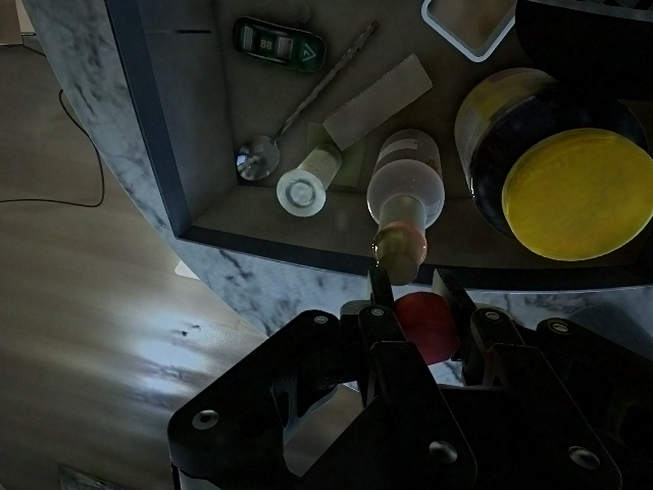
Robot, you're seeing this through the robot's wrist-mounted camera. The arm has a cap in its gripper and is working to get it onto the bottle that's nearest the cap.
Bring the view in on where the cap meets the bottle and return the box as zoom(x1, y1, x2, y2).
zoom(340, 230, 500, 390)
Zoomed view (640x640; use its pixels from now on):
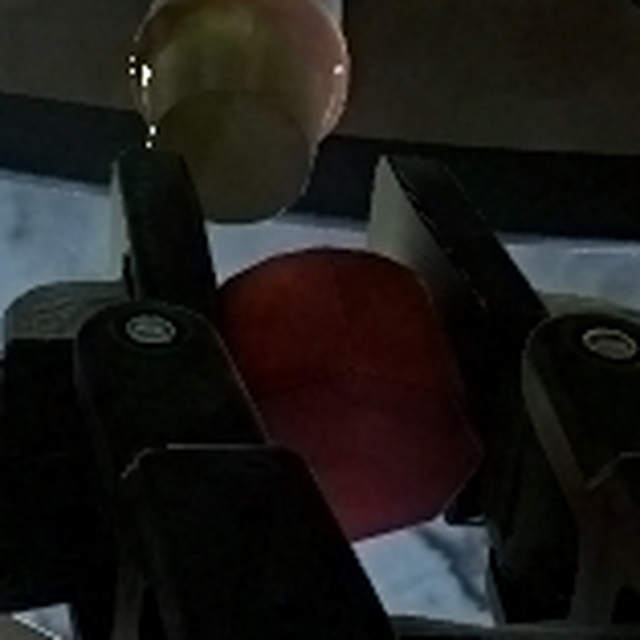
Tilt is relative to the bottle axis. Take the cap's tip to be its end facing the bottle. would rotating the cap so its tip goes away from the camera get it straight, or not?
yes
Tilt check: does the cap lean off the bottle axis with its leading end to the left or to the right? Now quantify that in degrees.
Left, 10°
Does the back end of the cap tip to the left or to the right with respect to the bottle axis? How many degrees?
Right, 10°
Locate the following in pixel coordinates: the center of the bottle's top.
(229,159)
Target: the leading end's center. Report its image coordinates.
(316,338)
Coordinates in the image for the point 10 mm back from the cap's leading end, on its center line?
(335,421)
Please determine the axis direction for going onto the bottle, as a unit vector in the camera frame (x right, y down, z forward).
[0.21, -0.48, 0.85]
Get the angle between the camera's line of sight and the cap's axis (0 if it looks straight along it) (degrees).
48°
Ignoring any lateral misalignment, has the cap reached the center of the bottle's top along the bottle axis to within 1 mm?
No
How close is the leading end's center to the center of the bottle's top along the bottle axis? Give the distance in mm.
30 mm
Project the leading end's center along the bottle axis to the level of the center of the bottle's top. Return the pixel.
(319,169)
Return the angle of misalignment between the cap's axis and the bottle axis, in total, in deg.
13°
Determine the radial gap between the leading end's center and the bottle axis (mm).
10 mm
